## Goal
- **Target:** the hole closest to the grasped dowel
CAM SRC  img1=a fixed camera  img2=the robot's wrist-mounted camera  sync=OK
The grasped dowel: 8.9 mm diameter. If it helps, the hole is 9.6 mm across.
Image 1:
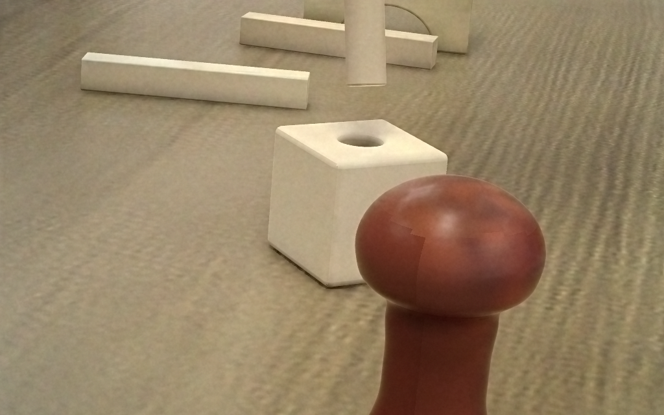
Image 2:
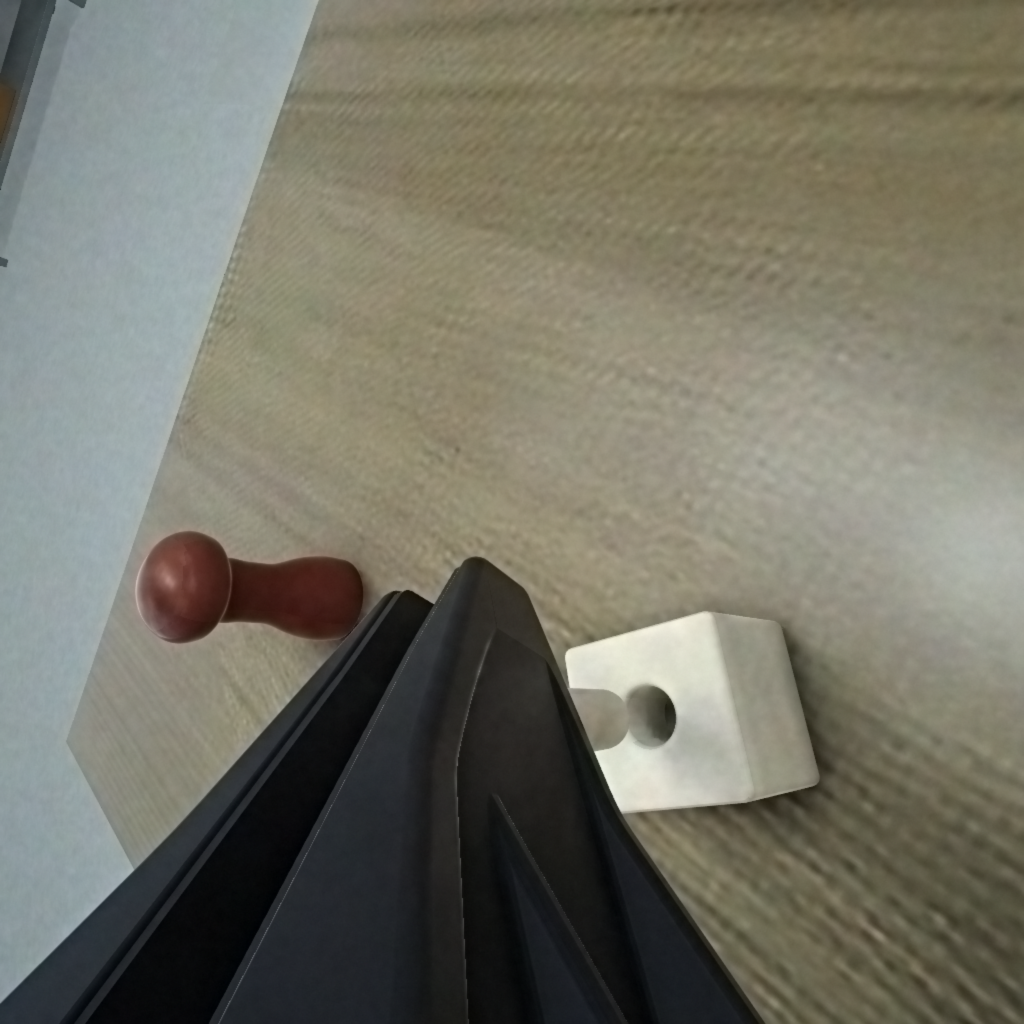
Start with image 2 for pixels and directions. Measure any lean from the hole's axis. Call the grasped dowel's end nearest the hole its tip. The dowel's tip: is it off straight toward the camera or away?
Away, by 17°.

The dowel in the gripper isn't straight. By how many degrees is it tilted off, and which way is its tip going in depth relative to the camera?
17°, tip away from the camera
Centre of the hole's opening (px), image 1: (360, 139)
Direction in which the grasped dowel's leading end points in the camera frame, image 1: [0.03, 1.00, 0.04]
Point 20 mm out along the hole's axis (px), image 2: (573, 720)
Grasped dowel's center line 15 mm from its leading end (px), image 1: (364, 17)
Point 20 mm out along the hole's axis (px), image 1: (368, 51)
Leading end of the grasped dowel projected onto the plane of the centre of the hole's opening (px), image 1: (361, 139)
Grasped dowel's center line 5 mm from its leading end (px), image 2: (591, 719)
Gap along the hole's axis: 12.3 mm
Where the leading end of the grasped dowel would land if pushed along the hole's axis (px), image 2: (645, 716)
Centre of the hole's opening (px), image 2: (646, 716)
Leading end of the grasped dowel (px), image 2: (602, 719)
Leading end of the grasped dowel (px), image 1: (366, 85)

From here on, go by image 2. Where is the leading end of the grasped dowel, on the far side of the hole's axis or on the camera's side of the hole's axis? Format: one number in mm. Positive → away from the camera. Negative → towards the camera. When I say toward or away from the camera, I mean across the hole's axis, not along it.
0.3

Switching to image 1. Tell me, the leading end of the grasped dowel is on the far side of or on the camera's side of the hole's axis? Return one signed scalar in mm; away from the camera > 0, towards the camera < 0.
-0.2
